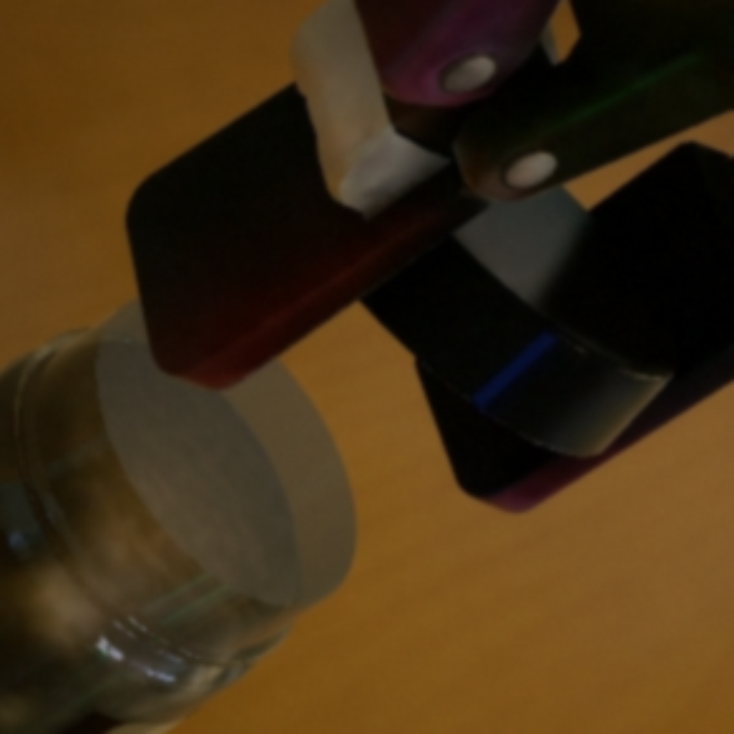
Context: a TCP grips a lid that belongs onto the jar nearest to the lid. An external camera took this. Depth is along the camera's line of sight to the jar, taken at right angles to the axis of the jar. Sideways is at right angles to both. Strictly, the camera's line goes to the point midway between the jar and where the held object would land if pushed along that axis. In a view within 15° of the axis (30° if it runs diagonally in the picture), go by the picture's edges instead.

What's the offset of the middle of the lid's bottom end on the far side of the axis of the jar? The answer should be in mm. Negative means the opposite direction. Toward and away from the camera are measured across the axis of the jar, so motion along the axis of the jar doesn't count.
-1.9

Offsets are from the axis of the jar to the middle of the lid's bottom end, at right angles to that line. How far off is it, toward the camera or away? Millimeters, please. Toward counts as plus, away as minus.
+1.9 mm

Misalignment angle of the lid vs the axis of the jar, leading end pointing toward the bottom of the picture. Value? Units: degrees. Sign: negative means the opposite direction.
11

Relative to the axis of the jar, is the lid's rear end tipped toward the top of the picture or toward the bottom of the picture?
Up

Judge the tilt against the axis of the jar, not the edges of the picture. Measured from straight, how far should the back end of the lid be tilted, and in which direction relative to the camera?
15°, toward the camera

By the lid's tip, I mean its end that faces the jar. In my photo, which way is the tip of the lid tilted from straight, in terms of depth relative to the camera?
Toward the camera

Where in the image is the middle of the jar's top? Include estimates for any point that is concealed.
(228, 448)

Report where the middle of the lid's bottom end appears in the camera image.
(441, 295)

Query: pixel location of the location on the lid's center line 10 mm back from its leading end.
(510, 223)

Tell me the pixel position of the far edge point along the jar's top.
(307, 393)

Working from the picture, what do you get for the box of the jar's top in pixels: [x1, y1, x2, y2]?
[96, 292, 356, 607]

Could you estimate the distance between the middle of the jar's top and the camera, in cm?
62.4 cm

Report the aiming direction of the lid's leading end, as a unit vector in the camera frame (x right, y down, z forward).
[-0.66, 0.69, 0.30]

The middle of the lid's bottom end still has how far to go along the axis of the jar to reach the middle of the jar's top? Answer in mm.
31.5 mm

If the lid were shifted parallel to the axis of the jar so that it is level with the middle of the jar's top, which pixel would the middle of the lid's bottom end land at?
(217, 451)
